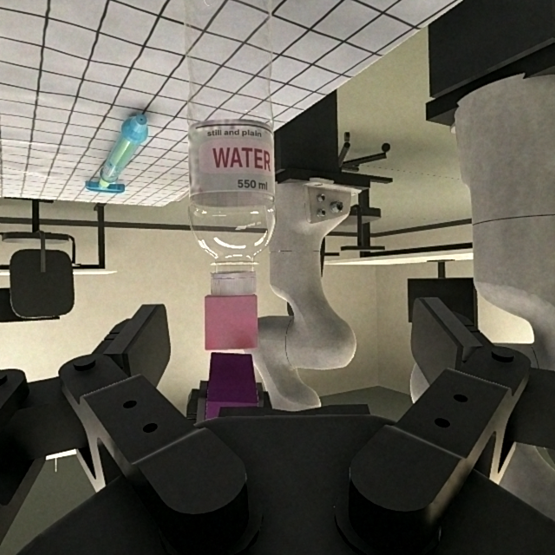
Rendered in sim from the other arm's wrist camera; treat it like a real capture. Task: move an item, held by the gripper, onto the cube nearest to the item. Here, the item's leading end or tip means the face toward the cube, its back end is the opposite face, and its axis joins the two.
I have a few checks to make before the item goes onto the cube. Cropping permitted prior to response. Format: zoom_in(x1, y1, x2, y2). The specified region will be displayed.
zoom_in(180, 320, 300, 440)
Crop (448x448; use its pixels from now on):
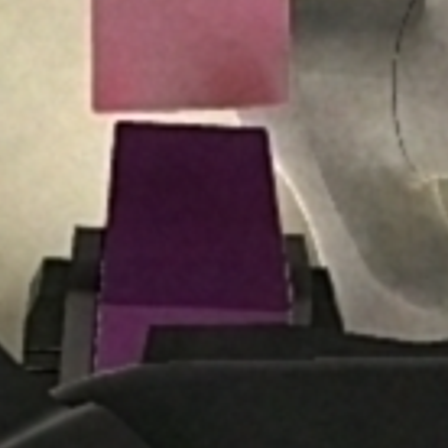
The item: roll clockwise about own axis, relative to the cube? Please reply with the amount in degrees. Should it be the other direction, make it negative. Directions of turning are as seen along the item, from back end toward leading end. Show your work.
Across its leading end, its midline runs from (106, 201) to (280, 207)
Matched to the cube, that would run from (106, 200) to (280, 208)
So it's rolled about 1° clockwise
Answer: 1
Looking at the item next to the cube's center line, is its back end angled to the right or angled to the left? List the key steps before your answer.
Leading end at (194, 204)
20 mm back along its center line: (185, 300)
If it were straight, that would be at (196, 316)
The difference has a component of 11.3 px to the left
At about 5.57 px/mm, that's 11.3 / 5.57 = 2.0 mm
Its back end leans asin(2.0 / 20) = 6° that way, so its leading end points to the right
Answer: left
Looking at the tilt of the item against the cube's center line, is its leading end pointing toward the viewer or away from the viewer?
toward
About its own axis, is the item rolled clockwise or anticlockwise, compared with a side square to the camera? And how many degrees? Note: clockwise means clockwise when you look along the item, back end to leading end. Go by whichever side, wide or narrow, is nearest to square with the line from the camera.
clockwise, 4°
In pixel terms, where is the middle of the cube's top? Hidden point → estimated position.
(190, 97)
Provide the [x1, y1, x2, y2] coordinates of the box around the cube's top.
[88, 79, 291, 117]
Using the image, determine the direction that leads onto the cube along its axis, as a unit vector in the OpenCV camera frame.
[-0.02, -1.00, 0.01]
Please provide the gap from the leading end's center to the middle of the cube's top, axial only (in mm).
19.1 mm
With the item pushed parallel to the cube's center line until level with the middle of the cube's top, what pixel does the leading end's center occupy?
(191, 97)
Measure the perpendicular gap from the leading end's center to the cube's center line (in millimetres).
0.3 mm
